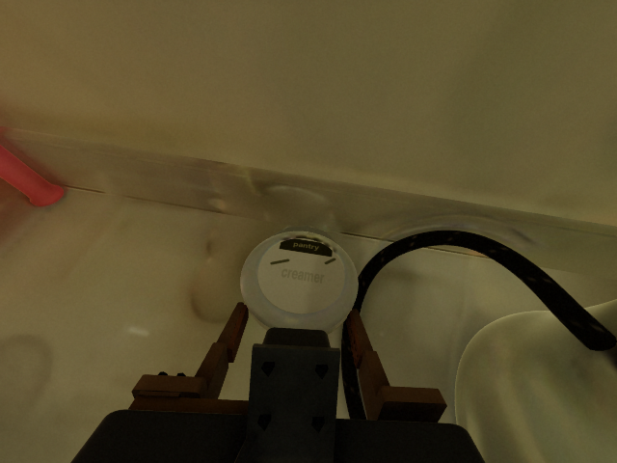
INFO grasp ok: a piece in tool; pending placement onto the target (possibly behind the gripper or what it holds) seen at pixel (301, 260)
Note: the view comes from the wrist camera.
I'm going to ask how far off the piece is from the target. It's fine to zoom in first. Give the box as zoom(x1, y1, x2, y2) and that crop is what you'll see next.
zoom(60, 163, 360, 463)
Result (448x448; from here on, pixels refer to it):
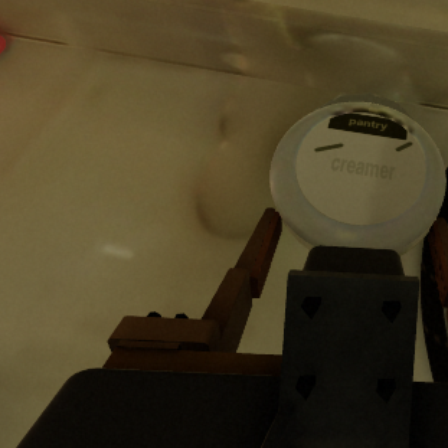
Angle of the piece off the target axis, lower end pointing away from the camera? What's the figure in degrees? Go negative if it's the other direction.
-11
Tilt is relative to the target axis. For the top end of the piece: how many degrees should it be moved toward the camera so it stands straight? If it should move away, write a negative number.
+11°
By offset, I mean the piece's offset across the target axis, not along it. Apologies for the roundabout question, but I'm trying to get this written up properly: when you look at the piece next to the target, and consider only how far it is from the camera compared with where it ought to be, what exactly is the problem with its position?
It's too close to the camera
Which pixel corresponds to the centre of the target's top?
(361, 145)
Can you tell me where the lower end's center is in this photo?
(359, 178)
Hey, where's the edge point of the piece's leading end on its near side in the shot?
(351, 267)
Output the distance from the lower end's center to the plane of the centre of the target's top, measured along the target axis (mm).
18.6
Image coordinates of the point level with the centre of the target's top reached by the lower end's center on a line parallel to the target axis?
(358, 188)
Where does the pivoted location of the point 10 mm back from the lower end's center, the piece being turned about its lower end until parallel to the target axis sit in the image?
(360, 172)
